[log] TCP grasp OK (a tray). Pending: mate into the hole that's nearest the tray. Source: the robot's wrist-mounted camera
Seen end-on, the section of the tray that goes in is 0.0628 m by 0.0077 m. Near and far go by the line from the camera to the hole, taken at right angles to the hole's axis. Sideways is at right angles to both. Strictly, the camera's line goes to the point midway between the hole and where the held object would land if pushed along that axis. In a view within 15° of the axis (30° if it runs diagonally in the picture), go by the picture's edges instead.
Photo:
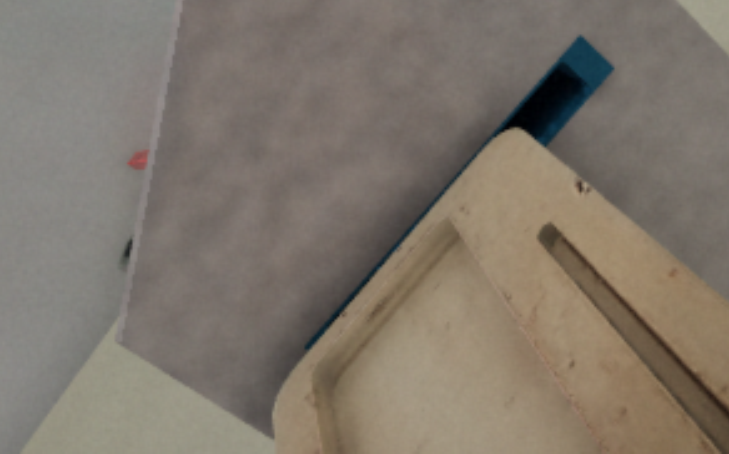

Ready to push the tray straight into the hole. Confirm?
Not yet. Shift the tray 13.9 mm to the right and 2.0 mm nearer to the camera. Then push it straight in.
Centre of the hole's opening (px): (461, 206)
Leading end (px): (405, 268)
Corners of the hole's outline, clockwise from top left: (562, 60), (592, 88), (361, 350), (326, 326)
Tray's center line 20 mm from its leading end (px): (432, 325)
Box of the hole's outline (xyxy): [326, 60, 592, 350]
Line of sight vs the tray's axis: 28 deg
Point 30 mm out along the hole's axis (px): (517, 283)
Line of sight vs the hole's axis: 27 deg
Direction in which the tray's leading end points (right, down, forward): [-0.24, -0.19, 0.95]
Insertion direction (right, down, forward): [-0.26, -0.21, 0.94]
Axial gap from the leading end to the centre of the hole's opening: 4.9 mm
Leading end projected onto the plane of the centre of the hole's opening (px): (400, 256)
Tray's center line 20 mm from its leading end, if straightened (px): (434, 327)
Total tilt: 1 deg
